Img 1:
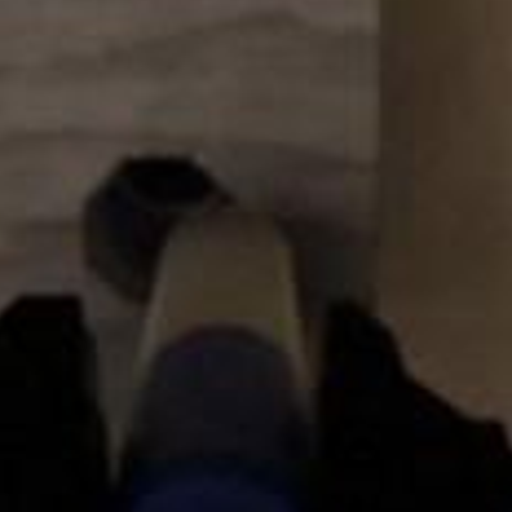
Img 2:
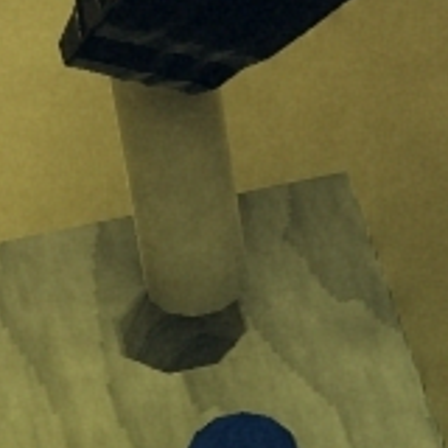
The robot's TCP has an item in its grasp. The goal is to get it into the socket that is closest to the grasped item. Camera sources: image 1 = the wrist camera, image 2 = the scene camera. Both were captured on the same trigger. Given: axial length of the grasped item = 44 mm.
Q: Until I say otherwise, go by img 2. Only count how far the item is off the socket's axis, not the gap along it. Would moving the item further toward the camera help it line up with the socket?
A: Yes
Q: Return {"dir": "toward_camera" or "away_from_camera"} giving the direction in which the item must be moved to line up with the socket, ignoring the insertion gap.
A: {"dir": "toward_camera"}
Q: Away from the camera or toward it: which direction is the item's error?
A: Away from the camera.
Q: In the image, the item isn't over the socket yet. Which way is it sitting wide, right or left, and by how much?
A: Right, 1.9 mm
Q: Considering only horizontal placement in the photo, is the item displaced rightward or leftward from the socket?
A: It's displaced rightward.
